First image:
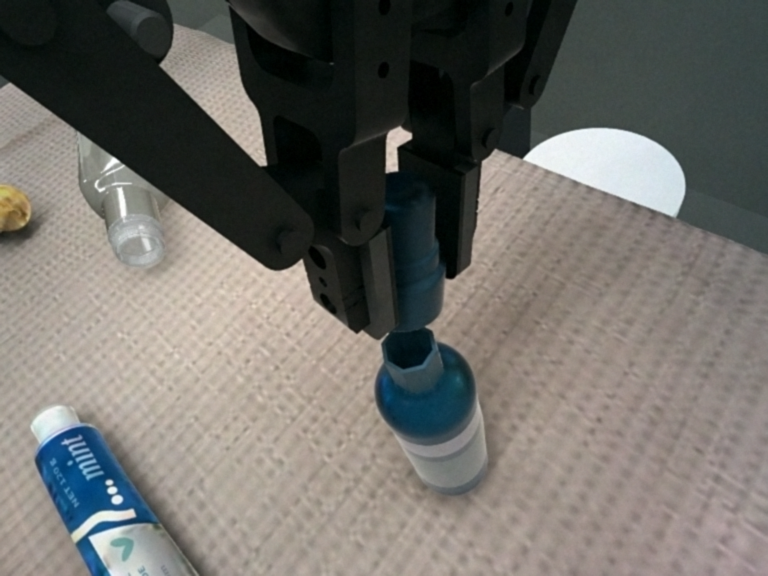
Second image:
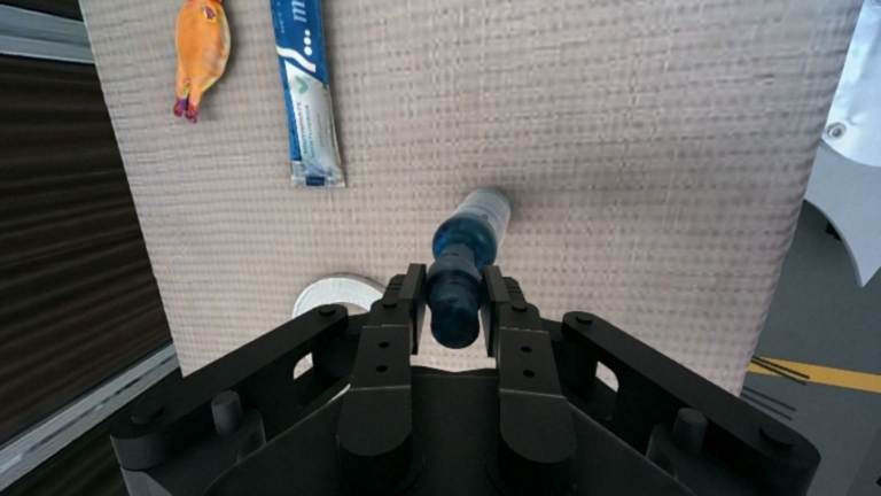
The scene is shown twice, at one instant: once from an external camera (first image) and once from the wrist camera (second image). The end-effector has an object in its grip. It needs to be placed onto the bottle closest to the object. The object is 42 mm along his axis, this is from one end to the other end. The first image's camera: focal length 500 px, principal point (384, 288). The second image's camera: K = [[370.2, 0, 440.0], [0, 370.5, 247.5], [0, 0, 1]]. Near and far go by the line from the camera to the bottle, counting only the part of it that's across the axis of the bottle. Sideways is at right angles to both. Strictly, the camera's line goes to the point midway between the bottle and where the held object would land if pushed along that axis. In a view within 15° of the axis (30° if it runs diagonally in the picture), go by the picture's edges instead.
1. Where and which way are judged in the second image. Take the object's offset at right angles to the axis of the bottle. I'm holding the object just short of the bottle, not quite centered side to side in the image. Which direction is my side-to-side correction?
Leftward.
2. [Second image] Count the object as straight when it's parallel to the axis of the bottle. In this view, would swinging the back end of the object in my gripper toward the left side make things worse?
No
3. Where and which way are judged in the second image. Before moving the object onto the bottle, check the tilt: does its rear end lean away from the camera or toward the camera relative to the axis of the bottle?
toward
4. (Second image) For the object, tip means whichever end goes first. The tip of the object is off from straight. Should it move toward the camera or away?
toward
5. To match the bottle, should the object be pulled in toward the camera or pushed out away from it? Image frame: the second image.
Pushed out
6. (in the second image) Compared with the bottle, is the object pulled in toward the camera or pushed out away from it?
Pulled in
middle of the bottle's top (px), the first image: (408, 346)
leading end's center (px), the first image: (402, 303)
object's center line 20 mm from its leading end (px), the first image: (399, 254)
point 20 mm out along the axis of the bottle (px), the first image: (396, 316)
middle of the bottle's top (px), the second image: (450, 270)
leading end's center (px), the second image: (453, 279)
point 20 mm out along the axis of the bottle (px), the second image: (440, 286)
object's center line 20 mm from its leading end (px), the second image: (452, 299)
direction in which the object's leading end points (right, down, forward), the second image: [0.04, -0.32, 0.95]
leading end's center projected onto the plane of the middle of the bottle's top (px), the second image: (461, 266)
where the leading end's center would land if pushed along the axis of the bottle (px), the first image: (412, 330)
